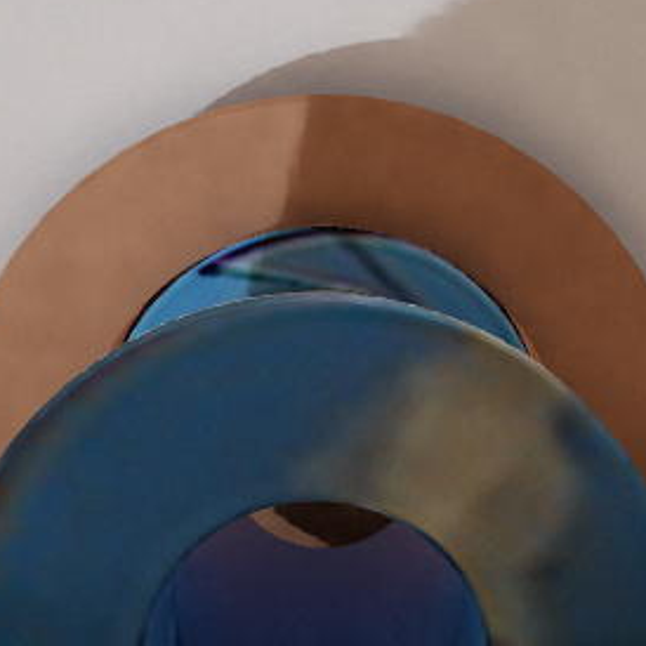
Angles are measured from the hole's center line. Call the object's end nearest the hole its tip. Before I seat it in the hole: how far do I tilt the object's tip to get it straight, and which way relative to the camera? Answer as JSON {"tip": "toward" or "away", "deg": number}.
{"tip": "toward", "deg": 2}
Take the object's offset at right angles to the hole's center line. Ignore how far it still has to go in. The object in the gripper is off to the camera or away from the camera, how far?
To the camera, 3 mm.
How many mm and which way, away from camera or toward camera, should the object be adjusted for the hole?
3 mm away from the camera.
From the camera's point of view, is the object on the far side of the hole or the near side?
The near side
